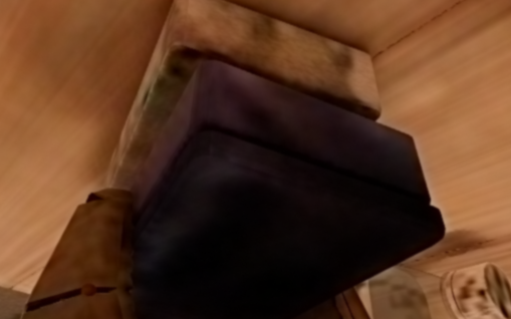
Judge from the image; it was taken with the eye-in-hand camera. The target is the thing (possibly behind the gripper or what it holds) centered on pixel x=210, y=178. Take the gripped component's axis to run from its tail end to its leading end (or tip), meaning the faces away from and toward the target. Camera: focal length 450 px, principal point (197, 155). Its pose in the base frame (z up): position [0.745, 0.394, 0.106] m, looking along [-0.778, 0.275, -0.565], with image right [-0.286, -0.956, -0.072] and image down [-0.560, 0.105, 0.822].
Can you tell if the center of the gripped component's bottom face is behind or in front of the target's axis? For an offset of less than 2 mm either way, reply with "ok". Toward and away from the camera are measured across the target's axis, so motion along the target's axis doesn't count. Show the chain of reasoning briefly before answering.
Leading end at (210, 217), target at (210, 178)
Gap along the axis ≈ 12.6 mm
Pushed straight on, it lands at (212, 185)
Its miss has a component of 7.0 px away from the viewer
Scale that way ≈ 1.47 px/mm
Offset = 7.0 / 1.47 = 4.8 mm
=> behind
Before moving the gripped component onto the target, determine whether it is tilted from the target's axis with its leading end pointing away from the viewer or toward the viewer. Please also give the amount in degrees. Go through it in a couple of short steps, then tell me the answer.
If it were straight, the gripped component would be seen about 63° from end-on
It's seen about 59° from end-on
Its tail end leans 63 - 59 = 4° toward the viewer, so its leading end points away from the viewer
=> 4° away
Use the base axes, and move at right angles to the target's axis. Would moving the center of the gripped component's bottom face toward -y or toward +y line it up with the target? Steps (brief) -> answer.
Move to the right ≈ -0.7 mm, along [-0.29, -0.96, 0.00]
Move away from the viewer ≈ -4.7 mm, along [-0.96, 0.29, 0.00]
y: -0.7 × -0.96 + -4.7 × 0.29 = -0.7 mm
=> -y
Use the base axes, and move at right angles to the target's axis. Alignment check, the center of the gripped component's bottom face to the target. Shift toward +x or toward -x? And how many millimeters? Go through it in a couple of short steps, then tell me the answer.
Move to the right ≈ -0.7 mm, along [-0.29, -0.96, 0.00]
Move away from the viewer ≈ -4.7 mm, along [-0.96, 0.29, 0.00]
x: -0.7 × -0.29 + -4.7 × -0.96 = 4.7 mm
=> 4.7 mm +x
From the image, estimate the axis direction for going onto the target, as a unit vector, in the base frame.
[0.00, 0.00, -1.00]
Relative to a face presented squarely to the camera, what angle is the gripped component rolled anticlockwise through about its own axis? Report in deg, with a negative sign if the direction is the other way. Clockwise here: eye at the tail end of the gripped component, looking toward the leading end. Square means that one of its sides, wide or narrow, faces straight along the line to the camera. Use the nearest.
-22
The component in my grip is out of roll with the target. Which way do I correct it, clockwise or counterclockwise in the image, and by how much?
Counterclockwise, by 2°.
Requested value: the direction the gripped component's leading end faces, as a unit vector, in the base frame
[-0.08, 0.01, -1.00]
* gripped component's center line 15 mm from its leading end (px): (207, 257)
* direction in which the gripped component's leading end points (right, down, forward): [0.08, -0.78, 0.63]
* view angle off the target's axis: 58°
